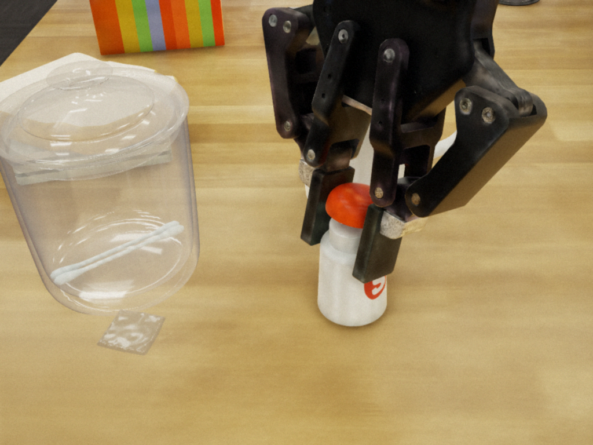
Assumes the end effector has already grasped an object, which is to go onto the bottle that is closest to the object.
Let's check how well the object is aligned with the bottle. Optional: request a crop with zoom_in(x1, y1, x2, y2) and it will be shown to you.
zoom_in(310, 160, 430, 280)
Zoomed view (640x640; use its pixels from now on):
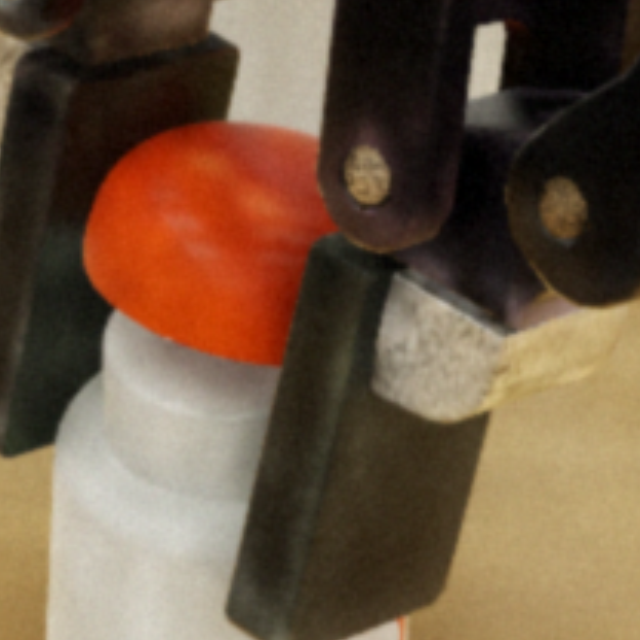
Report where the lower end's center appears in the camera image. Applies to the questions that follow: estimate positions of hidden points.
[251, 285]
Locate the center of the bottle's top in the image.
[230, 334]
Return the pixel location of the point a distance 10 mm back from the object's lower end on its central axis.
[273, 182]
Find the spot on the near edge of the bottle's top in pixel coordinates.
[228, 414]
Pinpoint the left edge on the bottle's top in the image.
[101, 332]
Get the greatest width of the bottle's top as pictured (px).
256 px
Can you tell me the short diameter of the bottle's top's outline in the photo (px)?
154 px
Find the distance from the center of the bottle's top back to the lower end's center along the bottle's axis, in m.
0.004 m
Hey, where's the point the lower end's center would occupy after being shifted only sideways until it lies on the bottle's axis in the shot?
[230, 297]
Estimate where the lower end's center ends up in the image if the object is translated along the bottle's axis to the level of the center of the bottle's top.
[250, 323]
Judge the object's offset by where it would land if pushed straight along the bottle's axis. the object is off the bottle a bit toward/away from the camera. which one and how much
away, 2 mm
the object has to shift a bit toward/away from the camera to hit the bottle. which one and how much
toward, 2 mm
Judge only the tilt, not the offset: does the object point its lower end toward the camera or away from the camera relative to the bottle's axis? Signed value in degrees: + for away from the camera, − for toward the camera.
-9
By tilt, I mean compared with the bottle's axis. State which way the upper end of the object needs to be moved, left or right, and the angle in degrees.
Left, 10 degrees
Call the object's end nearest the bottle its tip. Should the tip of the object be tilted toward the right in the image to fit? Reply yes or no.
yes
